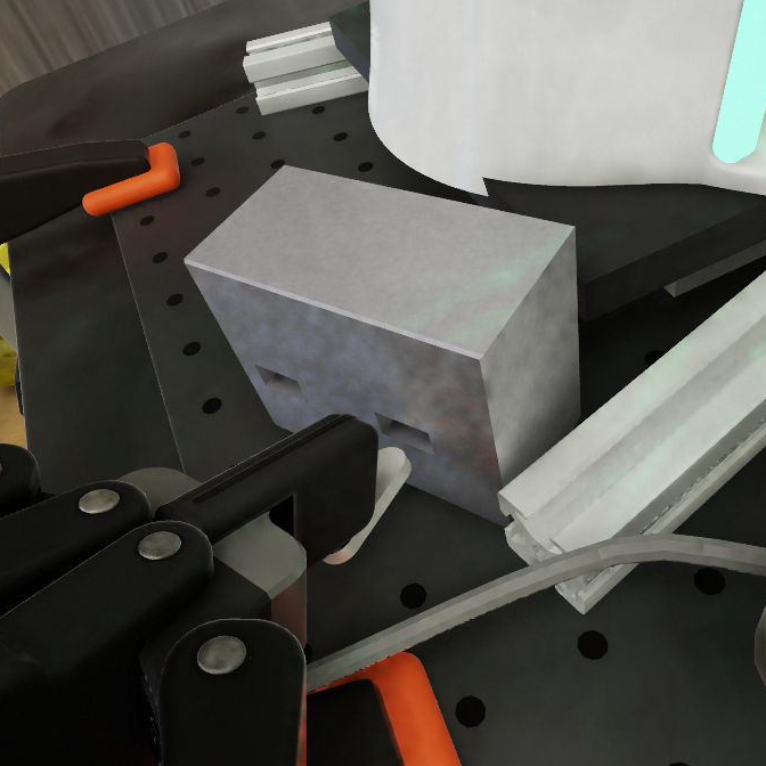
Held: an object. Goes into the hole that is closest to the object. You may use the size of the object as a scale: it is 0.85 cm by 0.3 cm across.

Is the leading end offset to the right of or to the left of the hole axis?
Right
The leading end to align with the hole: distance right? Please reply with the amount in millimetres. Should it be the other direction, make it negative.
-1.3
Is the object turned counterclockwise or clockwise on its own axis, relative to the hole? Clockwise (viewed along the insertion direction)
Counterclockwise
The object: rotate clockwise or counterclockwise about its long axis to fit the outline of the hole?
Clockwise
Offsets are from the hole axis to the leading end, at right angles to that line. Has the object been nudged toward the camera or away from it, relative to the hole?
Toward it
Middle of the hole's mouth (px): [404, 433]
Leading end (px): [398, 452]
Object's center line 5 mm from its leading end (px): [385, 471]
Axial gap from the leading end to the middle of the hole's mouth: 4.7 mm
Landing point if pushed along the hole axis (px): [412, 434]
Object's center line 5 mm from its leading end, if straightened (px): [384, 472]
